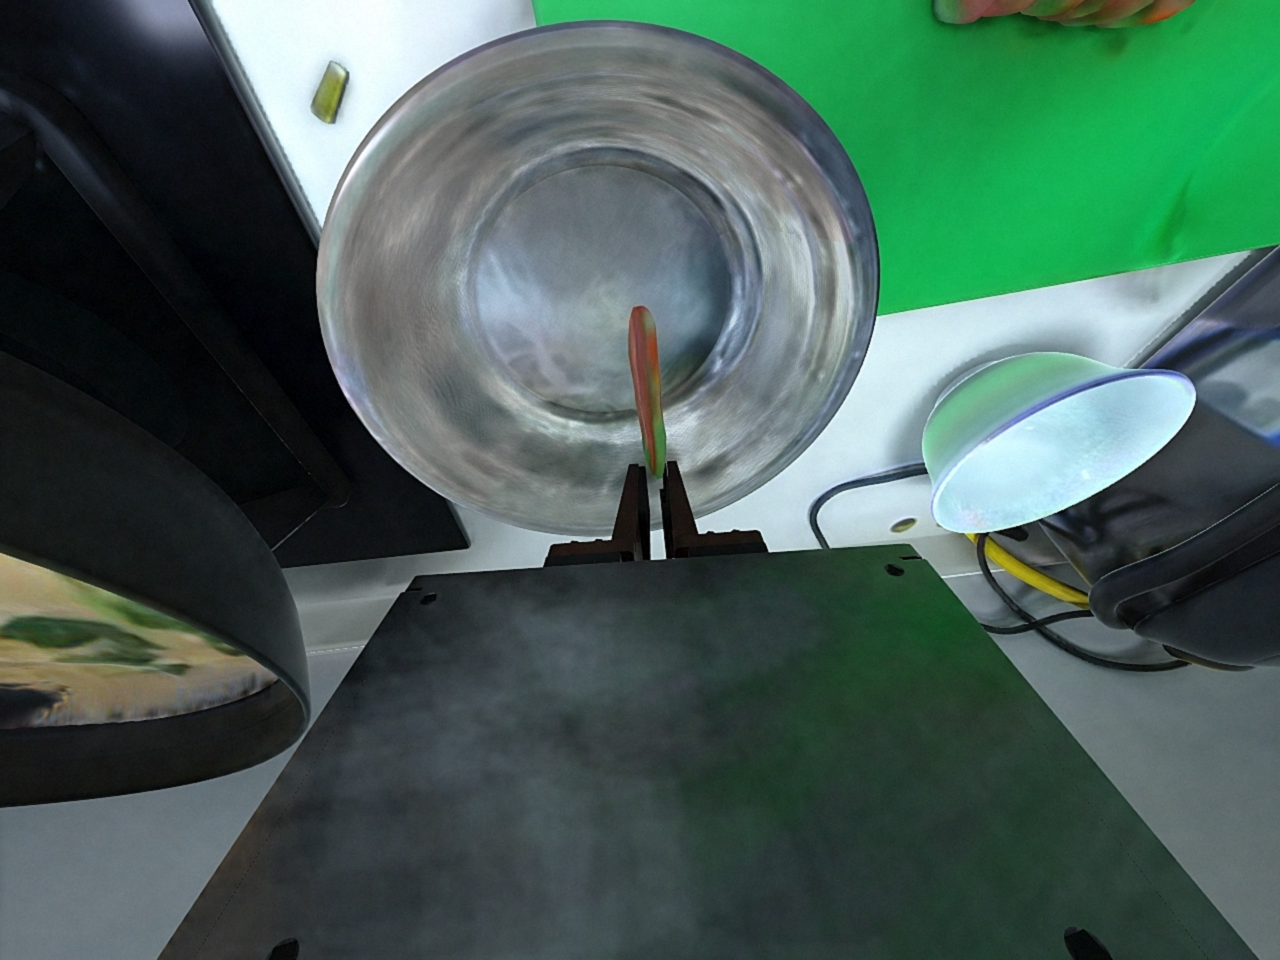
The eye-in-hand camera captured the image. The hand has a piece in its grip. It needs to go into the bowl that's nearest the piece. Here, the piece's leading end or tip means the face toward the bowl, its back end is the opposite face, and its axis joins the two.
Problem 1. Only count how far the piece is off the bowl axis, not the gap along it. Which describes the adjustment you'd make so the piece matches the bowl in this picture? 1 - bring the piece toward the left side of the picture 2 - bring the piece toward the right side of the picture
1
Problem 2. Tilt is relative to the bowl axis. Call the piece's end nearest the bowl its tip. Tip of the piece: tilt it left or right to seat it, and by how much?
Right by 9°
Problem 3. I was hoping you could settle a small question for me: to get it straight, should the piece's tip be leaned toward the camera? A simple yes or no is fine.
Yes
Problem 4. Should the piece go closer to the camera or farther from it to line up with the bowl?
Farther
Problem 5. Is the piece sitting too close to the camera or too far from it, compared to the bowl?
Too close
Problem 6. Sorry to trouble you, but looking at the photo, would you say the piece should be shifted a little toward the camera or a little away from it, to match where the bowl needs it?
away
